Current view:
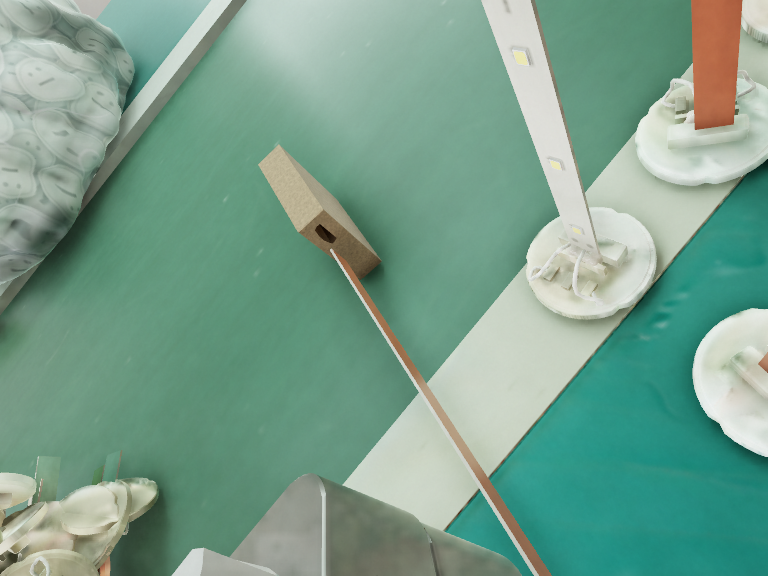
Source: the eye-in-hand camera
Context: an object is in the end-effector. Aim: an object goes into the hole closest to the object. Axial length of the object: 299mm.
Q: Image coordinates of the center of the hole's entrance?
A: (325,234)
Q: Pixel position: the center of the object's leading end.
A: (338,255)
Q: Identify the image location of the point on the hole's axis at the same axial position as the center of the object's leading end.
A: (335,250)
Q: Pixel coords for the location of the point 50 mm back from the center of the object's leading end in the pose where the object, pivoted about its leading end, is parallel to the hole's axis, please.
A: (397,346)
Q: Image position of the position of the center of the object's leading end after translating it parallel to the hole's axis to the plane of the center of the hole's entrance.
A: (328,239)
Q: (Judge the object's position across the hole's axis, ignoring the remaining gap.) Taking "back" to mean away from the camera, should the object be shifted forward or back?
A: forward
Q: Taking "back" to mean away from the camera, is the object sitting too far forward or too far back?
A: too far back
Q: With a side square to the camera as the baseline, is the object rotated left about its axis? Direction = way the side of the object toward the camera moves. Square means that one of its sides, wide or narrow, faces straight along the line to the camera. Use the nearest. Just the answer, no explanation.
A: yes
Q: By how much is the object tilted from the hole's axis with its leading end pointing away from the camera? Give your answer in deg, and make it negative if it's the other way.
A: 5
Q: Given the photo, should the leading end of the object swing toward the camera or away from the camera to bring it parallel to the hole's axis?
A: toward
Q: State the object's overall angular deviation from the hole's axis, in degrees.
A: 5 degrees
